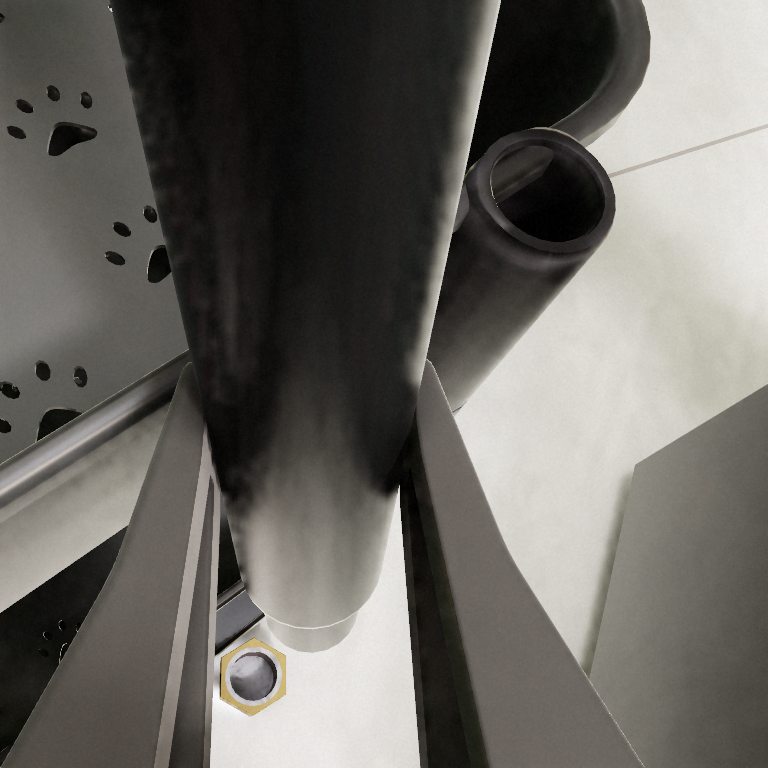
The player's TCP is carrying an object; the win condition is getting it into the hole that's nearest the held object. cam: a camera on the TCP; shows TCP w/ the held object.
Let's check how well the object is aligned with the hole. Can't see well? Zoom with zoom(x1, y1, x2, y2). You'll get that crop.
zoom(90, 410, 410, 730)
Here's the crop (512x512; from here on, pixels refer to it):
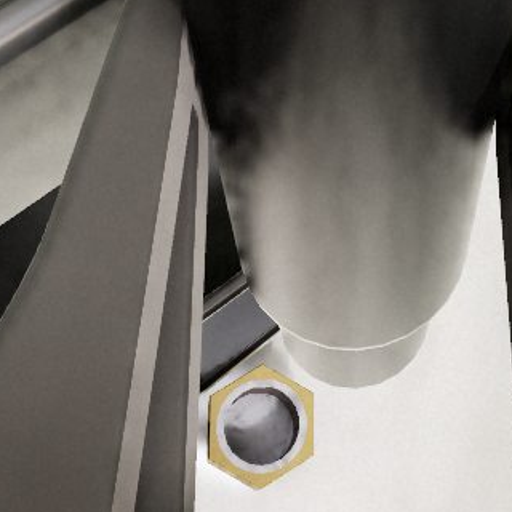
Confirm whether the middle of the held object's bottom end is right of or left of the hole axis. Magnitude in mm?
1.9 mm left
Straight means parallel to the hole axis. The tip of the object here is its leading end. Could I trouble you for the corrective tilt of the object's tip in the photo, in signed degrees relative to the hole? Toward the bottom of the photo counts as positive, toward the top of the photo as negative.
-9°
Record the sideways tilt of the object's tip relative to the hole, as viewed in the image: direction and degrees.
Right, 7°
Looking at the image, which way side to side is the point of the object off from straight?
Right
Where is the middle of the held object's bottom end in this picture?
(354, 314)
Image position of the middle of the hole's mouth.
(261, 425)
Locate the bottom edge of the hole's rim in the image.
(259, 465)
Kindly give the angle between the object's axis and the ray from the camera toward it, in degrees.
16
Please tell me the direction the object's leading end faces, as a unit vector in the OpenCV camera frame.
[-0.07, 0.50, 0.86]
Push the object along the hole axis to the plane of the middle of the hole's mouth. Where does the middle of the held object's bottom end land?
(256, 425)
